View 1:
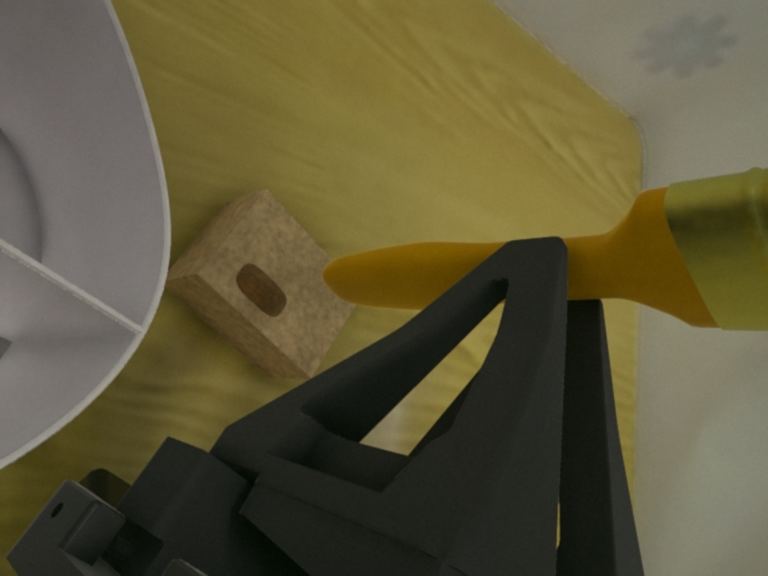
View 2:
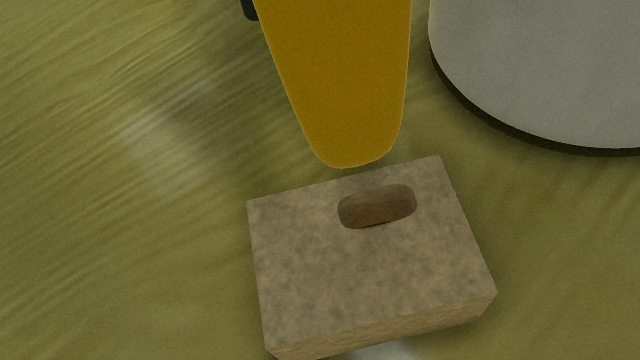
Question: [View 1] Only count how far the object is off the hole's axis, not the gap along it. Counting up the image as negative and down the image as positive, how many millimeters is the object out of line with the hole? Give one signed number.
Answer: +1 mm
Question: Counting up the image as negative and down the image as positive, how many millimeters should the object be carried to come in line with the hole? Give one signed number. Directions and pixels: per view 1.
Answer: -1 mm
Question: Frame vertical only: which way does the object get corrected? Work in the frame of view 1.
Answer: Toward the top
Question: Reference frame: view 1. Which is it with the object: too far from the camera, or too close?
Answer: Too far from the camera, 6 mm.
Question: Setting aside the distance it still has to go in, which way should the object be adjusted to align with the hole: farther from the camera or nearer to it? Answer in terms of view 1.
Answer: Nearer
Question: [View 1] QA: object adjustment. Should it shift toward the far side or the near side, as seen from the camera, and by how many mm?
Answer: Near side, 6 mm
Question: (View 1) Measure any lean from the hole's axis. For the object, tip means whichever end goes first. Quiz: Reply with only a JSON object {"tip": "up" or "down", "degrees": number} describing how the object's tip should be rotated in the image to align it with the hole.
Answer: {"tip": "down", "degrees": 2.9}
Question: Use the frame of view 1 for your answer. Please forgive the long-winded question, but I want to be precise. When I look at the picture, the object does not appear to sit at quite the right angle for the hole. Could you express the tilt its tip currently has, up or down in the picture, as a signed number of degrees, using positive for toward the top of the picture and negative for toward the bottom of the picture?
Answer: +2.9°
